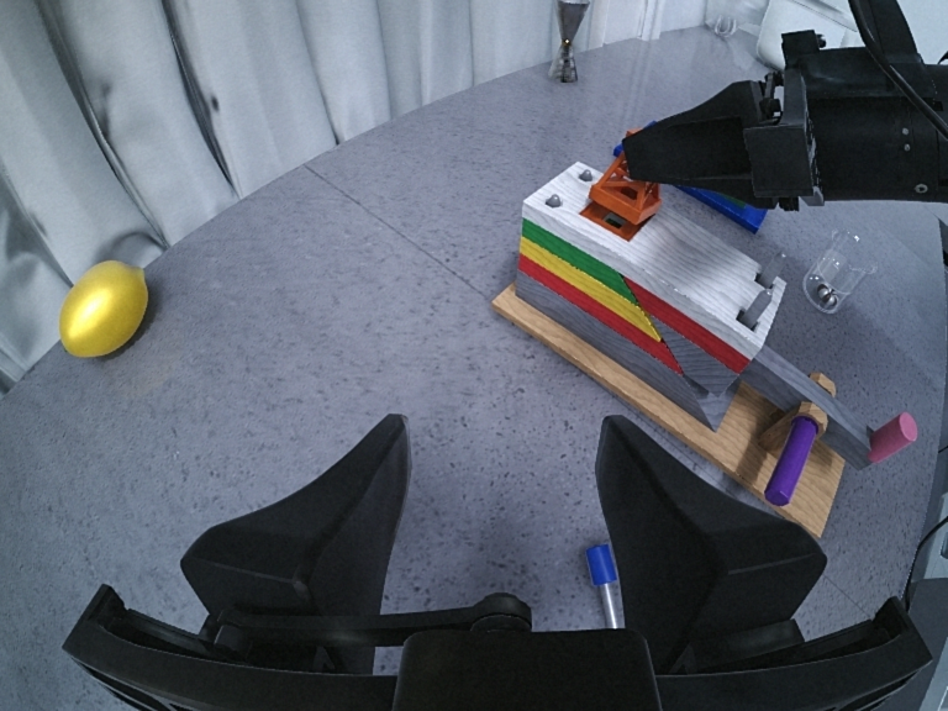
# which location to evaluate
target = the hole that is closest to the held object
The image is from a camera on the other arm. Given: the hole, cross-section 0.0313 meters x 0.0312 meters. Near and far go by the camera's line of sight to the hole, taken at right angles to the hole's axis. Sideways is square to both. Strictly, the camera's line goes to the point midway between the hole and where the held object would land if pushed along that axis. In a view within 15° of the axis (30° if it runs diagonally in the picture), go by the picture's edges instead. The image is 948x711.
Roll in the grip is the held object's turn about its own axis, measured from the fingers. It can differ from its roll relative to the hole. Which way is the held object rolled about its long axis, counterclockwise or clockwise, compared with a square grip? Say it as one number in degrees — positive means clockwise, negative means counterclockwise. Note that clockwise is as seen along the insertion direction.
2

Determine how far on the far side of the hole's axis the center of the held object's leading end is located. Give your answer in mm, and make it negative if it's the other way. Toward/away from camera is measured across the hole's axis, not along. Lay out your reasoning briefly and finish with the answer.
Lower end at [623, 204], hole at [616, 212]
Gap along the axis ≈ 4.1 mm
Pushed straight in, it lands at [621, 210]
Its miss has a component of 3.8 px away from the camera
Scale that way ≈ 1.09 px/mm
Offset = 3.8 / 1.09 = 3.5 mm
Answer: 3.5

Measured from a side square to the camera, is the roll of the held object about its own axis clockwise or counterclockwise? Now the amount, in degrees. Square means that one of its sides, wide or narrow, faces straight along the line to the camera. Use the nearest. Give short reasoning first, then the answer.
Across its lower end, its midline runs from [600, 191] to [647, 218]
Square to the camera, that would run from [597, 194] to [649, 215]
So it's rolled about 19° clockwise
Answer: Clockwise, 19°

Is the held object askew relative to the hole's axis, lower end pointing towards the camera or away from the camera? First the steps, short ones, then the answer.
If it were straight, the held object would be seen about 55° from end-on
It's seen about 66° from end-on
Its top leans 66 - 55 = 11° away from the camera, so its lower end points towards the camera
Answer: Towards

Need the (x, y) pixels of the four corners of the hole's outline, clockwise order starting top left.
[576, 212], [605, 187], [654, 214], [628, 241]

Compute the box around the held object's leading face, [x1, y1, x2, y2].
[586, 186, 657, 226]

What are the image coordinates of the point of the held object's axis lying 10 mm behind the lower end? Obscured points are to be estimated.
[629, 188]

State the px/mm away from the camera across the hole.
1.1

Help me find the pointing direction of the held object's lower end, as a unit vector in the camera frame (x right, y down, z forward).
[-0.14, 0.66, 0.74]

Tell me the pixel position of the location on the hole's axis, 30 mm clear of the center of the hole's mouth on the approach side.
[629, 167]
